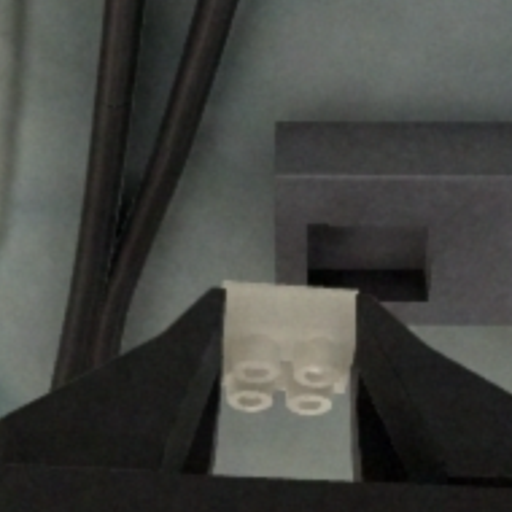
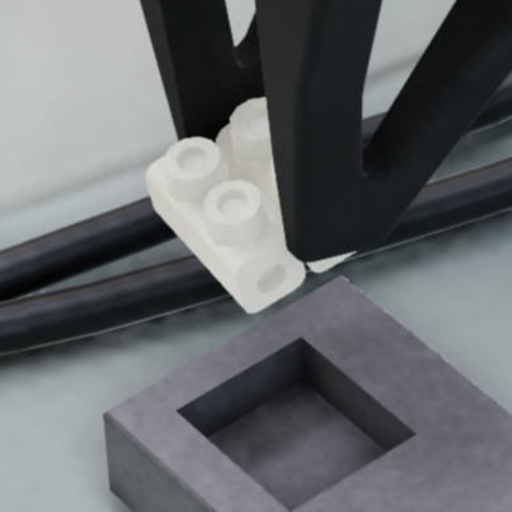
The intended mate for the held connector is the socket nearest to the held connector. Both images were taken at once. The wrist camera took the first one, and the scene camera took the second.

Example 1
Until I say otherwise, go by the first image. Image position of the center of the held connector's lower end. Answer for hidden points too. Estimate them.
(284, 311)
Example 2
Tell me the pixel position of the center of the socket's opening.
(369, 264)
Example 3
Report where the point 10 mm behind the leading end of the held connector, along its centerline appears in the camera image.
(283, 363)
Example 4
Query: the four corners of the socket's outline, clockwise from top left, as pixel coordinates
(307, 224), (436, 225), (428, 301), (306, 301)
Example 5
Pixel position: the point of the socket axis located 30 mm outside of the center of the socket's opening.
(379, 396)
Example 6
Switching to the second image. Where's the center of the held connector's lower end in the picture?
(264, 230)
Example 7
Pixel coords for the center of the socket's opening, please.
(295, 422)
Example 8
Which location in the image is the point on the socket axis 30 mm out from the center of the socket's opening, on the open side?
(288, 262)
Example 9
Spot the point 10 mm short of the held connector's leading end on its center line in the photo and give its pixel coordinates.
(251, 182)
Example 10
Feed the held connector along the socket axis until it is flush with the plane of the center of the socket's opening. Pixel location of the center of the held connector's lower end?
(269, 328)
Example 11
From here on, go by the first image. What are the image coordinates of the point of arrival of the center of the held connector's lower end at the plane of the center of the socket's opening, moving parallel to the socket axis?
(286, 233)
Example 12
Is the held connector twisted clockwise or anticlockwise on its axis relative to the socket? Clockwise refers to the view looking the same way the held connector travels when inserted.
clockwise
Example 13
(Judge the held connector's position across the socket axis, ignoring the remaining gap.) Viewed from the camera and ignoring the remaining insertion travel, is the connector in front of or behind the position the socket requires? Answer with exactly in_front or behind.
in_front
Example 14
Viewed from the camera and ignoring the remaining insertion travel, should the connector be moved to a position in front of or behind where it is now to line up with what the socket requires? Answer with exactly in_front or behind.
behind
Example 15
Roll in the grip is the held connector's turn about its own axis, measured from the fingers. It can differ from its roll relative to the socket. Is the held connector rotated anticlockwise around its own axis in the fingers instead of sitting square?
no
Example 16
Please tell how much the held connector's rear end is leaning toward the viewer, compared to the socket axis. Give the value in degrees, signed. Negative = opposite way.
-10.2
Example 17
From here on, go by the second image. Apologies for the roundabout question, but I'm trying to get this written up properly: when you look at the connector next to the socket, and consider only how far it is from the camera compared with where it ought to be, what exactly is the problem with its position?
It's too far from the camera
